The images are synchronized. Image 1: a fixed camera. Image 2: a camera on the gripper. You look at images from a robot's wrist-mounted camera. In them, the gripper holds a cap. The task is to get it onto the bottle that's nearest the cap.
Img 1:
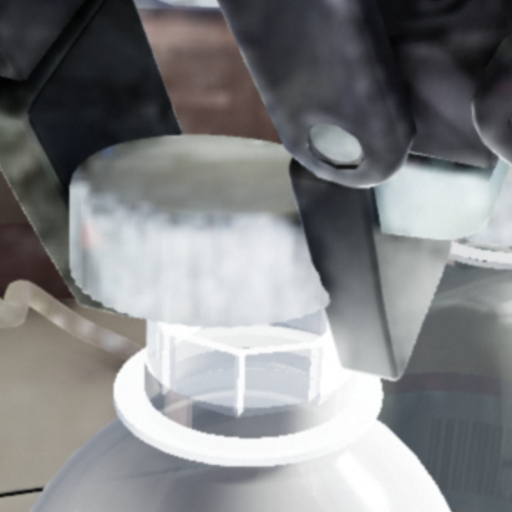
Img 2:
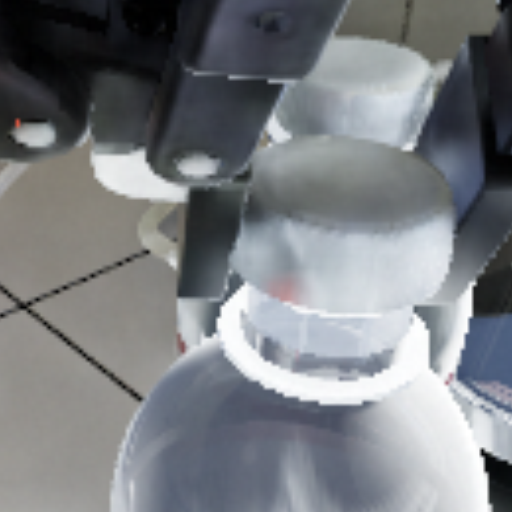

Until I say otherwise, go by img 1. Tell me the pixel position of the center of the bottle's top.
(254, 305)

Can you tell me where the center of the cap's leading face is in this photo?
(214, 269)

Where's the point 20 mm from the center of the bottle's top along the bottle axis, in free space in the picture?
(260, 145)

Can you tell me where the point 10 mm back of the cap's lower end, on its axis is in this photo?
(217, 184)

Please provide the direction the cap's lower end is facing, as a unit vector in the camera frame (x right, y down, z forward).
[-0.13, 0.92, 0.38]

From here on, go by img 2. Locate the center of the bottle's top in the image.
(332, 270)

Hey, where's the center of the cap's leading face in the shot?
(334, 254)

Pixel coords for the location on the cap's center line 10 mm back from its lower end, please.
(344, 189)

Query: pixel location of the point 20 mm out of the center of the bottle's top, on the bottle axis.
(352, 146)

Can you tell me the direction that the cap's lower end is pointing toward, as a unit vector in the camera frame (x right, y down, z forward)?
[0.00, 0.81, 0.59]

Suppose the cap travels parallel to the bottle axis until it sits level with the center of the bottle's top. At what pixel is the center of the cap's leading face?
(327, 297)

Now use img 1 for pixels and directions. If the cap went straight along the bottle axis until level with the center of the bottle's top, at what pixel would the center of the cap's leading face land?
(213, 326)

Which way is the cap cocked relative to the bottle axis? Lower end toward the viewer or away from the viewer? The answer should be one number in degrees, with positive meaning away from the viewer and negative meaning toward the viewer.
-1.0

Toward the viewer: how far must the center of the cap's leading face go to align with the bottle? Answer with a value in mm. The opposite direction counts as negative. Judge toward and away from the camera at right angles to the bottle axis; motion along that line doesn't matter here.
-5.4

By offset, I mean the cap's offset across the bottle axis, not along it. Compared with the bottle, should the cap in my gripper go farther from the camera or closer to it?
It should go farther from the camera.
